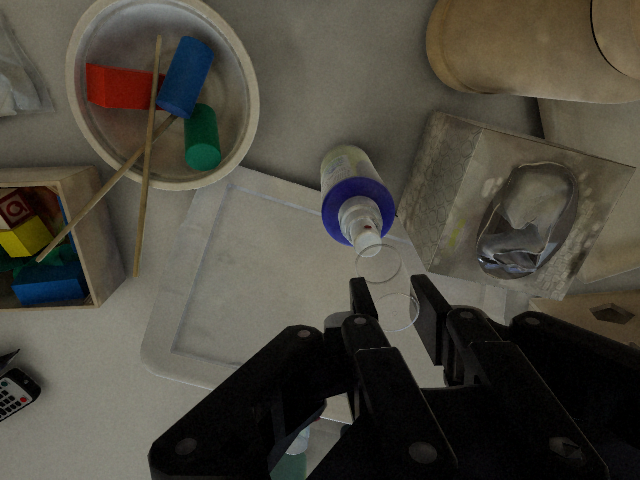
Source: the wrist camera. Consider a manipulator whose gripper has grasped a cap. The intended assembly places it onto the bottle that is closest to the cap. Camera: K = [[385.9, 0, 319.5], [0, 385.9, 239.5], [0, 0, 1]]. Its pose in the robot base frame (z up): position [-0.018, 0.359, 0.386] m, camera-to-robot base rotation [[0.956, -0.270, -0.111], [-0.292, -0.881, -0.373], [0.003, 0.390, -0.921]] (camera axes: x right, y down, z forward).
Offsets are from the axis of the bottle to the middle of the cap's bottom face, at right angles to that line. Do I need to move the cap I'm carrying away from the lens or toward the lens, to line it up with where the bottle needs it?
I need to move it away from the lens.
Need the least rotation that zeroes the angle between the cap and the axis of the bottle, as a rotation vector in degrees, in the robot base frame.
[-6, 0, 0]
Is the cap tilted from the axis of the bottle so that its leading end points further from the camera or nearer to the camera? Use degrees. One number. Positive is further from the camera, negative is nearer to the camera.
-6.2
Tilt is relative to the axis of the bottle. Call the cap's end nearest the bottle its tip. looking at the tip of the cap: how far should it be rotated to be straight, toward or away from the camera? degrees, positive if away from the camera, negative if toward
+6.2°
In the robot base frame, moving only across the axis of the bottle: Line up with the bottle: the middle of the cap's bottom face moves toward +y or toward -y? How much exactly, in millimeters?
2.1 mm -y
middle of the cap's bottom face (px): (378, 264)
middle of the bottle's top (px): (367, 244)
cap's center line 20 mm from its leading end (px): (386, 288)
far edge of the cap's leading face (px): (383, 282)
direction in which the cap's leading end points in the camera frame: [-0.04, -0.48, 0.88]
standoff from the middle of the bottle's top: 29.6 mm
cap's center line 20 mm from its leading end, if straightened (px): (384, 284)
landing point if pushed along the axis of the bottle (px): (370, 240)
